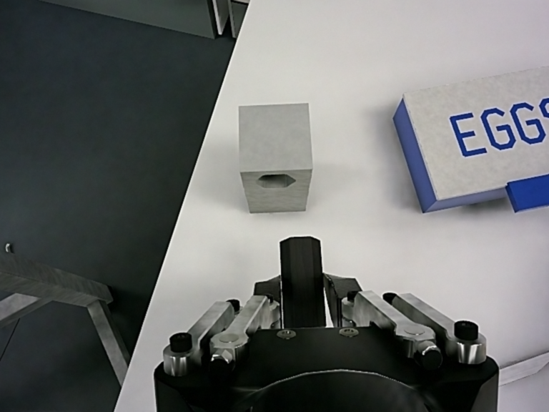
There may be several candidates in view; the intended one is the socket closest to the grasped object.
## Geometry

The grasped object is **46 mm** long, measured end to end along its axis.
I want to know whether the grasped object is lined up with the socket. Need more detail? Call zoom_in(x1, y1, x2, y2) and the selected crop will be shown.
zoom_in(160, 110, 420, 370)
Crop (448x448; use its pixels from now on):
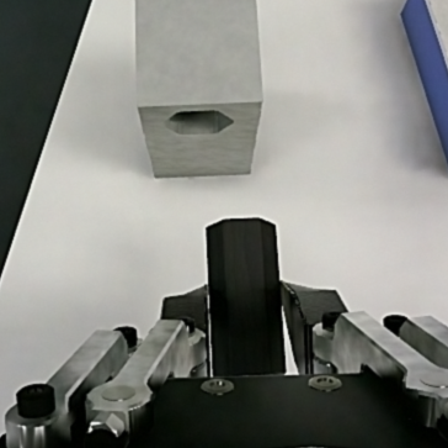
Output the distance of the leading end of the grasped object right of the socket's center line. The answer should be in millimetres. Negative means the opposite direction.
12.1
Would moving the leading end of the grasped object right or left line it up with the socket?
left
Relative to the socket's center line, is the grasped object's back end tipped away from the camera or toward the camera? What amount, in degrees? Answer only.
away, 1°
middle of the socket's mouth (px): (198, 123)
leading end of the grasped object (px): (240, 224)
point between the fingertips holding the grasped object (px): (243, 290)
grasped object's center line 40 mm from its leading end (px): (248, 355)
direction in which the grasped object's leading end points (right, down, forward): [-0.04, -0.96, 0.29]
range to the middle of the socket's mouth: 25.0 cm
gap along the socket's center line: 34.9 mm
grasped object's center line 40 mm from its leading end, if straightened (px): (247, 355)
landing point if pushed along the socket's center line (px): (234, 120)
